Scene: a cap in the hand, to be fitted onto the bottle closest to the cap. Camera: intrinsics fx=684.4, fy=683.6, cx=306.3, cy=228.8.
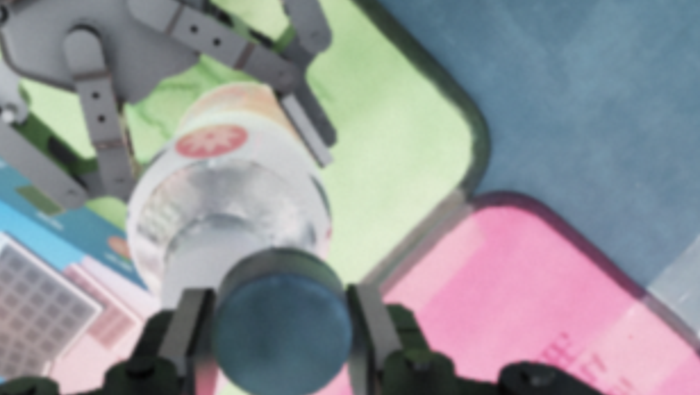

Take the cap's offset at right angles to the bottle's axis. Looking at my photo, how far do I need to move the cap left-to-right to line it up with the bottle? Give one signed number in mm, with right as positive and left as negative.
-16.1 mm
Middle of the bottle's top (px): (215, 298)
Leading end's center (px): (281, 308)
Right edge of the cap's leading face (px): (347, 314)
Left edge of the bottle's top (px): (159, 293)
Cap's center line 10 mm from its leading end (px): (281, 326)
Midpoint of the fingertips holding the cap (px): (282, 335)
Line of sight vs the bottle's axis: 23°
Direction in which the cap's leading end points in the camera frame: [-0.04, -0.29, 0.95]
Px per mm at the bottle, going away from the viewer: 3.8
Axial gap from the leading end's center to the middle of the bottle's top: 5.1 mm
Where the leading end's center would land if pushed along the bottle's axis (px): (281, 300)
